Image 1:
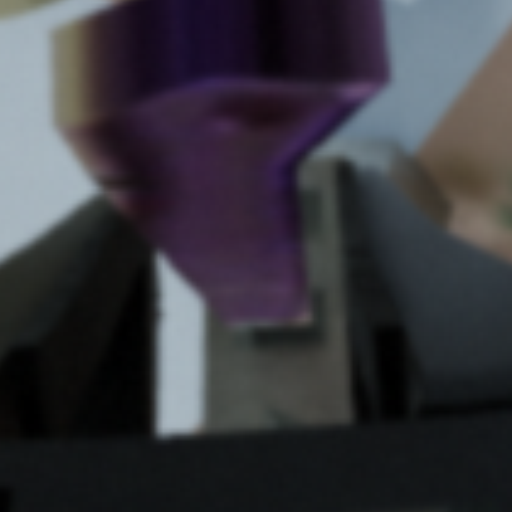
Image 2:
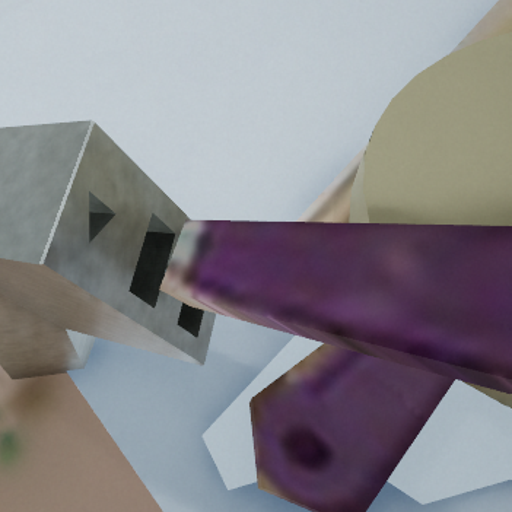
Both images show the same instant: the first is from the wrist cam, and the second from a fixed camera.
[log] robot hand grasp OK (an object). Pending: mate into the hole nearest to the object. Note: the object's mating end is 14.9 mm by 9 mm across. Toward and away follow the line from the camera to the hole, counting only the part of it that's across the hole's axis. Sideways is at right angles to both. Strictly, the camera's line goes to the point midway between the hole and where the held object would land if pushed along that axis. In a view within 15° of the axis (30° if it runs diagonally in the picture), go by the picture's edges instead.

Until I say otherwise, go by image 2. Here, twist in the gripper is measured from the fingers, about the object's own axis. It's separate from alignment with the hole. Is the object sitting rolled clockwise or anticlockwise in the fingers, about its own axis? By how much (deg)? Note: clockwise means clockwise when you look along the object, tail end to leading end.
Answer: 1° anticlockwise
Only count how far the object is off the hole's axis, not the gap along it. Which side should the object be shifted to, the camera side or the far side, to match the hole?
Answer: The camera side, 2 mm.
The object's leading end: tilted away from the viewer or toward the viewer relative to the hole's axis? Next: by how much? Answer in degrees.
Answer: 13° away
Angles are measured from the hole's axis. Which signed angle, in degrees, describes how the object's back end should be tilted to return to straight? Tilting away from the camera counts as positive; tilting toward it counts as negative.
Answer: +13°
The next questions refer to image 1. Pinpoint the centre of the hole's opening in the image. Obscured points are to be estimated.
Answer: (279, 319)
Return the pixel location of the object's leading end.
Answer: (268, 300)
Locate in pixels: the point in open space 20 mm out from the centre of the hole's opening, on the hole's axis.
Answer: (259, 275)
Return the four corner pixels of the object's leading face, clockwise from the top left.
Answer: (226, 277), (307, 270), (311, 322), (229, 329)
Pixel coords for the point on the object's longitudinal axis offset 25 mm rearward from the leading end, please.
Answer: (256, 272)
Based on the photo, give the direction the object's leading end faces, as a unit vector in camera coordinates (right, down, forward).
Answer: [0.13, 0.41, 0.90]
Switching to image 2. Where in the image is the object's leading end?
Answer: (186, 263)
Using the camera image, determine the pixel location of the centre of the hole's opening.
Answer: (153, 260)
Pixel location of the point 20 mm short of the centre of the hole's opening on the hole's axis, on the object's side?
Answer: (258, 274)
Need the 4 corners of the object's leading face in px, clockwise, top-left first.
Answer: (182, 219), (211, 238), (190, 306), (159, 289)
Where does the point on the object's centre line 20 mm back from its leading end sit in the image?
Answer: (286, 278)
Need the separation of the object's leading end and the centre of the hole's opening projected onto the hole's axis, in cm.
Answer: 0.6
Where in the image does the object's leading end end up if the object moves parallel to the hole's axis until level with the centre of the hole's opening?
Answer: (158, 259)
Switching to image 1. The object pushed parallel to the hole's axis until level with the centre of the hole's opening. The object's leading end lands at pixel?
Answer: (274, 312)
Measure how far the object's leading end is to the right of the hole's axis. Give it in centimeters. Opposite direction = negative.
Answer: 0.0
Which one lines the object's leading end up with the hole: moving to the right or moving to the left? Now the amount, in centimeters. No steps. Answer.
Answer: 0.0 cm
